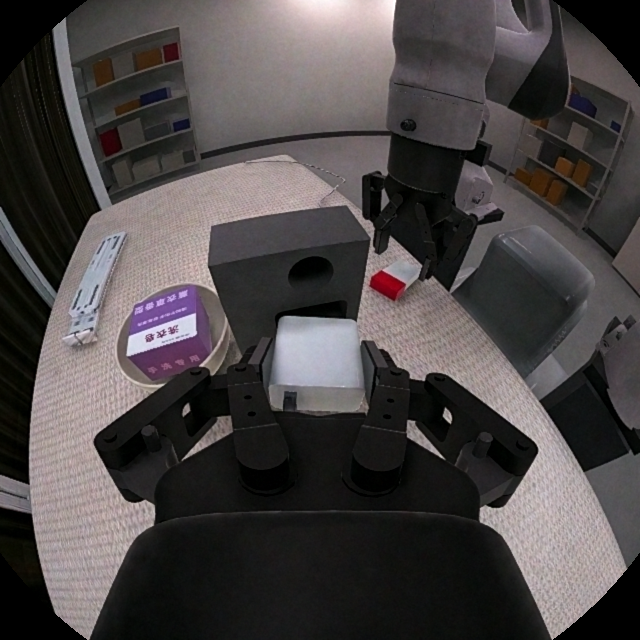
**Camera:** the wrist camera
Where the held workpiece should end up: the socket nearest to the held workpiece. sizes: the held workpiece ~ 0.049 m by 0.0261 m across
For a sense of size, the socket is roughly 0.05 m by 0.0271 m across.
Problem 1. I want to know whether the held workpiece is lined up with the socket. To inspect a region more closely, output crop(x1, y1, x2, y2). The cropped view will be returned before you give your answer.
crop(220, 260, 390, 430)
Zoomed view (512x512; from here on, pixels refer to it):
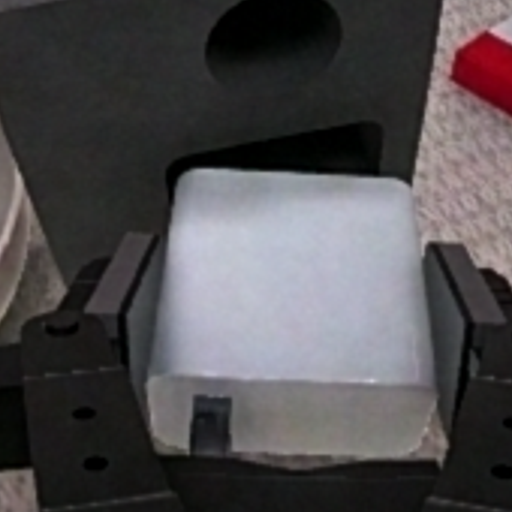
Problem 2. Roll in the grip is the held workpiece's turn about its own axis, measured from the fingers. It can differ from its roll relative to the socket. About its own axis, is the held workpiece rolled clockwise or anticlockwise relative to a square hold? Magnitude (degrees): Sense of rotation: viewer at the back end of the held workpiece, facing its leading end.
clockwise, 1.8°
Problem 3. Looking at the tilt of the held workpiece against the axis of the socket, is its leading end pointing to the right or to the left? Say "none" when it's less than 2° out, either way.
right
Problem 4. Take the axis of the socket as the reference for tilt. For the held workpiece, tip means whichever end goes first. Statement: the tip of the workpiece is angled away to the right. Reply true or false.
true
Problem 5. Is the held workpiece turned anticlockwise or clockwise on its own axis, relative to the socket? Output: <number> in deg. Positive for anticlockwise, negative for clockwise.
-4.3
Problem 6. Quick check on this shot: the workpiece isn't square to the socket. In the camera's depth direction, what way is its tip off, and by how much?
Away from the camera, 10.7°
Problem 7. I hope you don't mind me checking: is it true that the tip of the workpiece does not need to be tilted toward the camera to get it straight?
No
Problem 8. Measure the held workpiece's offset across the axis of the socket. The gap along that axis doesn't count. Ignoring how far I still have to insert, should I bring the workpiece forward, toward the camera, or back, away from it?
I should bring it back.
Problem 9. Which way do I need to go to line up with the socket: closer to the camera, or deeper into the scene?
Deeper into the scene.
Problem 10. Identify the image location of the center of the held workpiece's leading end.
(293, 216)
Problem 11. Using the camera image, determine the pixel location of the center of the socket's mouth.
(277, 177)
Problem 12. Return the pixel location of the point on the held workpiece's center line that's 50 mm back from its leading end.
(290, 424)
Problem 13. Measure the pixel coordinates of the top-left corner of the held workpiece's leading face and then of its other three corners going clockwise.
(175, 165), (417, 178), (398, 262), (180, 251)
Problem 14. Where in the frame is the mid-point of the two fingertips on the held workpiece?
(293, 295)
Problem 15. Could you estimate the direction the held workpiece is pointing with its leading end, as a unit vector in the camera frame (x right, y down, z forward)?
[0.01, -0.69, 0.73]
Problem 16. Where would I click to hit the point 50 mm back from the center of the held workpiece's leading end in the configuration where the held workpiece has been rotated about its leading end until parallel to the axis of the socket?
(363, 431)
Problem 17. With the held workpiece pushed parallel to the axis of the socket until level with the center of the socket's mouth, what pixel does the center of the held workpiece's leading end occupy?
(276, 164)
